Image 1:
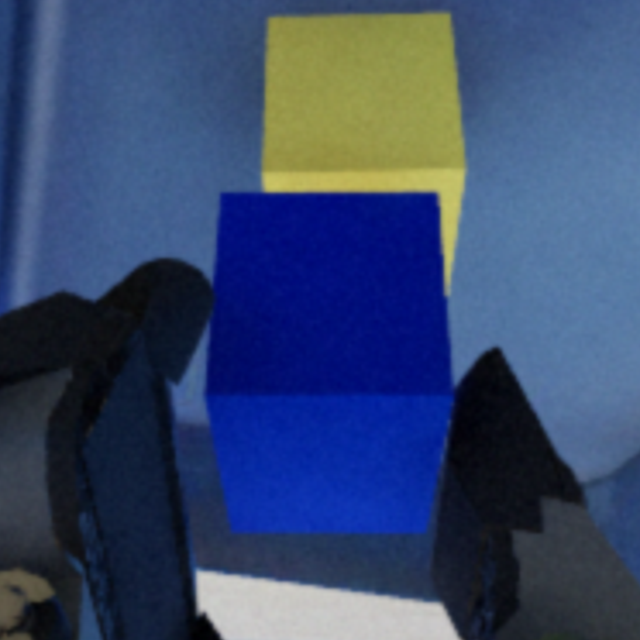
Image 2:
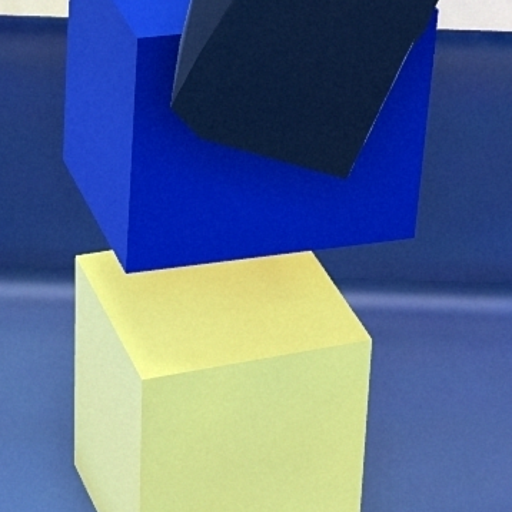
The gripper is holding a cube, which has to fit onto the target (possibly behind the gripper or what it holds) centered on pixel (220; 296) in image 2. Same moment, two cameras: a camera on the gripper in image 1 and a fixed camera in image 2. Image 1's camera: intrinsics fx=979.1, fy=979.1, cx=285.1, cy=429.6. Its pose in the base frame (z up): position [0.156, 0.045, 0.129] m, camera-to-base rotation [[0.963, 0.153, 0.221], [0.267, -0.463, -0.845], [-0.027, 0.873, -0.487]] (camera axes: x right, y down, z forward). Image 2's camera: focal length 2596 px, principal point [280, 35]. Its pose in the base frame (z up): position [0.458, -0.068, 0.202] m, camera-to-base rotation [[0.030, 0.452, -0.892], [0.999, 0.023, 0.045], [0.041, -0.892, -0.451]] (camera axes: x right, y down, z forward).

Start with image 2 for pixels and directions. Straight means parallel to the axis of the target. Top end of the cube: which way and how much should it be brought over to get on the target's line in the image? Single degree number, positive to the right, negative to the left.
-2°
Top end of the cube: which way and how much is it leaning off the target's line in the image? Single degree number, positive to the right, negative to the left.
2°
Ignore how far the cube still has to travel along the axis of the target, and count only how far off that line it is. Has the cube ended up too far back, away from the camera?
Yes
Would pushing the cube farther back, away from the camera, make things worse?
Yes
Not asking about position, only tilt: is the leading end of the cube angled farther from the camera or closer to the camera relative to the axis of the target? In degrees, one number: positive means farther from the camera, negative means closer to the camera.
0
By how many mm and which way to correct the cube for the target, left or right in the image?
1 mm left
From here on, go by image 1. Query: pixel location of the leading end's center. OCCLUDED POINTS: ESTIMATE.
[328, 283]
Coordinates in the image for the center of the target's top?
[362, 240]
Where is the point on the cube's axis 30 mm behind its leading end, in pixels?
[328, 472]
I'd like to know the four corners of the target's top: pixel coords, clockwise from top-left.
[261, 172], [467, 169], [448, 298], [274, 299]
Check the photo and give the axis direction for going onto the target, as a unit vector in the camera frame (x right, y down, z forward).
[0.03, -0.87, 0.49]
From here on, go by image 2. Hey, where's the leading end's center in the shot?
[235, 198]
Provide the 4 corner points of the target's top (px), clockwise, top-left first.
[72, 255], [291, 221], [373, 338], [141, 378]
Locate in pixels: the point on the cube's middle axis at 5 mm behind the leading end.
[238, 161]
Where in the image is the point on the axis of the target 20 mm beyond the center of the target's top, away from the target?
[225, 150]
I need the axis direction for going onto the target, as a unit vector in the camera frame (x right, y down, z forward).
[-0.04, 0.89, 0.45]
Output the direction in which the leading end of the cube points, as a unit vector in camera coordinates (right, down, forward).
[-0.07, 0.89, 0.44]
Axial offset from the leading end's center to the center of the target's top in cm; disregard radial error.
1.0 cm
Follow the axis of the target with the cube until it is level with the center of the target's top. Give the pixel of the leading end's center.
[232, 271]
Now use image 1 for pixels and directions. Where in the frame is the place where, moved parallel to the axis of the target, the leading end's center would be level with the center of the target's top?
[329, 226]
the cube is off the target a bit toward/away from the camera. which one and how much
toward, 3 mm
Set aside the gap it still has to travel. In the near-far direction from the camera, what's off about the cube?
It's too near the camera.
